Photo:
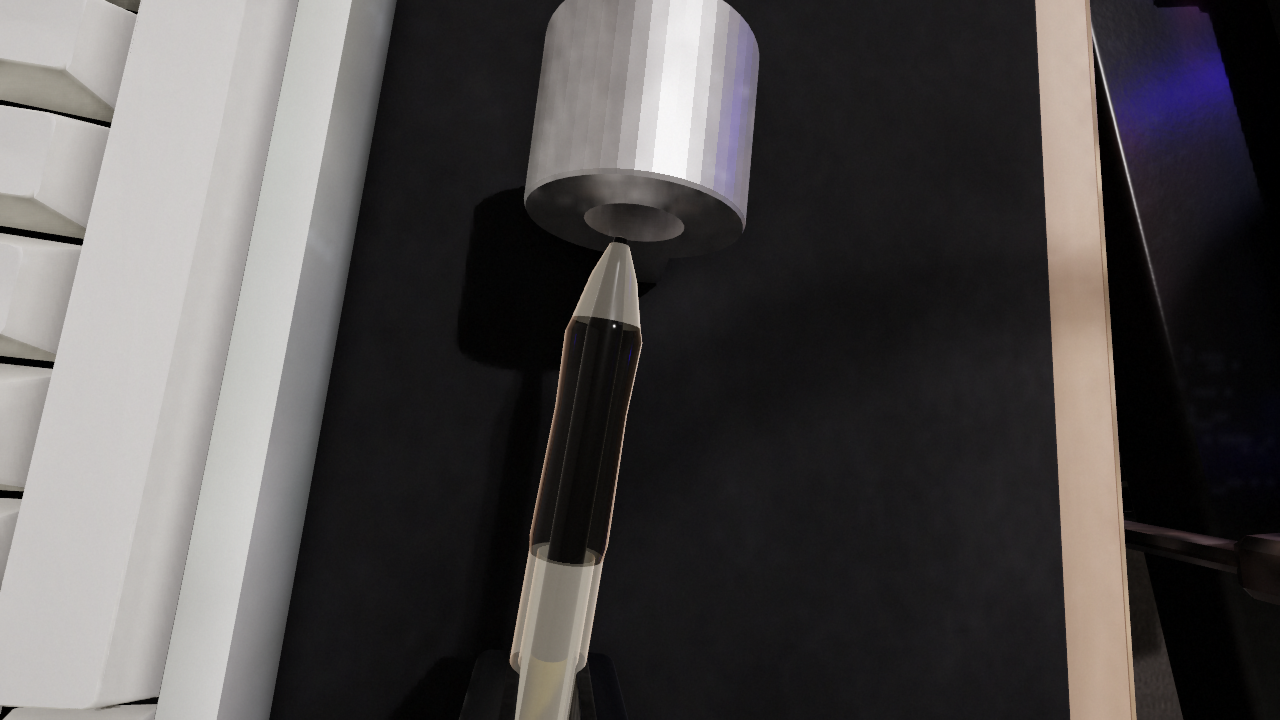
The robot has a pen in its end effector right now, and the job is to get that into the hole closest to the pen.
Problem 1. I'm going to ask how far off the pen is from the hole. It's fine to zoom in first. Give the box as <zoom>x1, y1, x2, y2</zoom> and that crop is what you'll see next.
<zoom>380, 140, 750, 510</zoom>
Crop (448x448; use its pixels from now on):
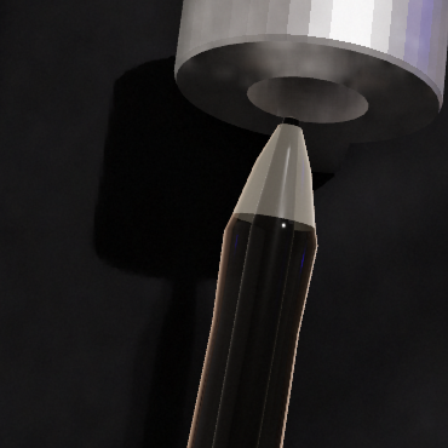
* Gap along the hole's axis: 2 mm
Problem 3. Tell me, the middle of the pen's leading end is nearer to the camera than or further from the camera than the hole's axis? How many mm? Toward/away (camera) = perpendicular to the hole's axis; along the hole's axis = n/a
0 mm
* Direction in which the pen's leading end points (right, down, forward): [0.16, -0.98, 0.08]
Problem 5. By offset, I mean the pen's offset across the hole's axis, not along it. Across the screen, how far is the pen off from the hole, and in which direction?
2 mm to the left
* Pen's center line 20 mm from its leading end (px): (264, 274)
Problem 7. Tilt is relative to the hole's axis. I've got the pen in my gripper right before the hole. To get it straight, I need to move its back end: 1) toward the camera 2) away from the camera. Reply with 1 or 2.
1
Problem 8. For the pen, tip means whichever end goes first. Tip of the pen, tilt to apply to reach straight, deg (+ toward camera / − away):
-2.5°
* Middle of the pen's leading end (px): (292, 116)
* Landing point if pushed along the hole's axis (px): (293, 100)
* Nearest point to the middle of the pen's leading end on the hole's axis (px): (306, 117)
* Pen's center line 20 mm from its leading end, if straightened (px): (274, 275)
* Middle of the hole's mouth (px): (307, 101)
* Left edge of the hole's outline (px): (246, 94)
